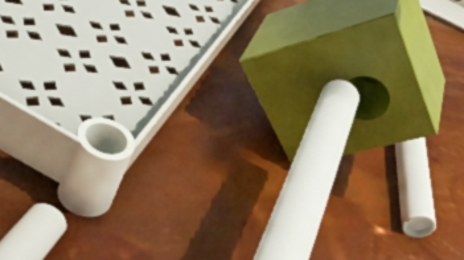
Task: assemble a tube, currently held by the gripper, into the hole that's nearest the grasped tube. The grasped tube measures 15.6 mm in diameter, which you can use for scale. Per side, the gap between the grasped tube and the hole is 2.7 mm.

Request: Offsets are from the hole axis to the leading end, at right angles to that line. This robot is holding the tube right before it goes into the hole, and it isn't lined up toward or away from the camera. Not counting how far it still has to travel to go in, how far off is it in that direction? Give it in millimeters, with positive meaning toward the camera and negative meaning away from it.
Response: +2.3 mm

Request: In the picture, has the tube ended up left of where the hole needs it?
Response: Yes
